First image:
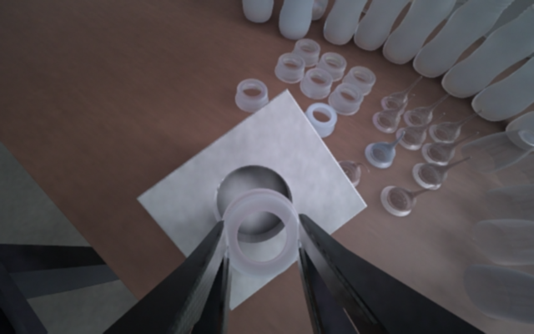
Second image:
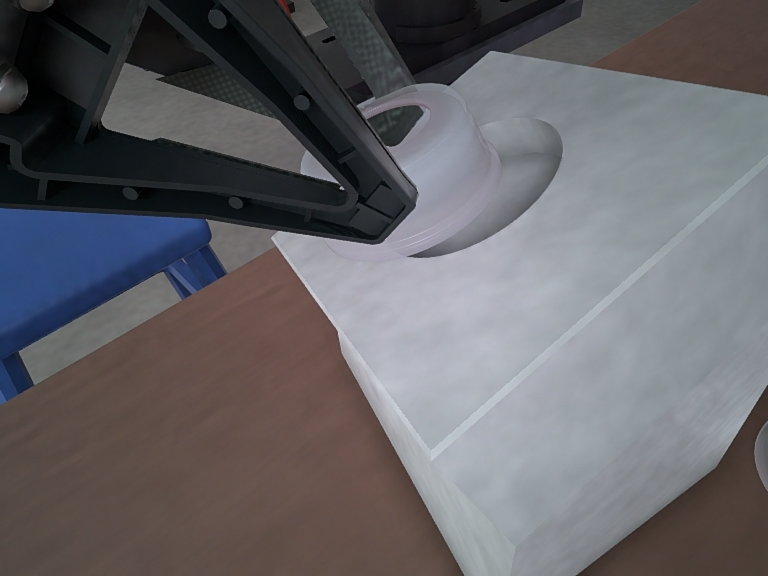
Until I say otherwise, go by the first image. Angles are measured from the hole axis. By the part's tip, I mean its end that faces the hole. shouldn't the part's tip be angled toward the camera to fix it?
yes
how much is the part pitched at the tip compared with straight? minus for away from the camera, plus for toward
-8°
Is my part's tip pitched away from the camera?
Yes.
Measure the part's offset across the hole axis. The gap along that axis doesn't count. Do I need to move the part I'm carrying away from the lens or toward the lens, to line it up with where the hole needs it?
I need to move it toward the lens.
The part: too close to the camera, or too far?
Too far
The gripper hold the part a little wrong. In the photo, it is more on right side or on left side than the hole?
Right side
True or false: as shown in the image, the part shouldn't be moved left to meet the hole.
False
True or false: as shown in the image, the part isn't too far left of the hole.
True
